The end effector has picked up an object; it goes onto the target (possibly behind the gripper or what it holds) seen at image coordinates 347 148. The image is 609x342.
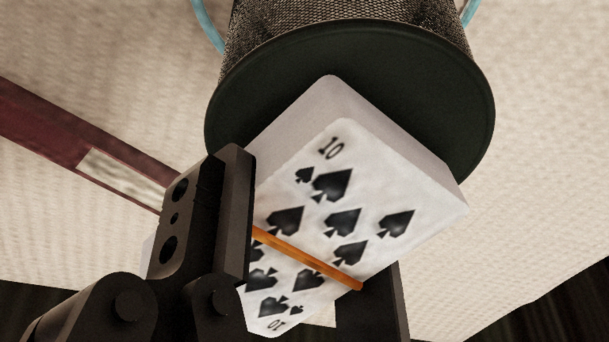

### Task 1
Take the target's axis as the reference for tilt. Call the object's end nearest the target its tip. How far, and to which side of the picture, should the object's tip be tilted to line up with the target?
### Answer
8° to the right
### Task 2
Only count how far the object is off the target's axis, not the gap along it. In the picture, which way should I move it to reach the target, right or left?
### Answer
right
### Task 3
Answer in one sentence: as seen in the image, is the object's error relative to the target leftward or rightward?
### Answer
Its error is leftward.
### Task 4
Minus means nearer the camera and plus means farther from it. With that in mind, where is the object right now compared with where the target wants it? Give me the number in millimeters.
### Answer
+15.5 mm
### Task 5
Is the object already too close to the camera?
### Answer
No
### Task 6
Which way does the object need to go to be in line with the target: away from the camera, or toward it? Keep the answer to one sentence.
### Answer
It needs to go toward the camera.
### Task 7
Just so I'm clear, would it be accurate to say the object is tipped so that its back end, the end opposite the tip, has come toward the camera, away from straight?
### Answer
Yes
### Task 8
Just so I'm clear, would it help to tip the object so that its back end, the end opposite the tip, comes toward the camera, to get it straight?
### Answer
No
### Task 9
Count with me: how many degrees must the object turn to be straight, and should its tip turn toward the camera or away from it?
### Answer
6 degrees, toward the camera.
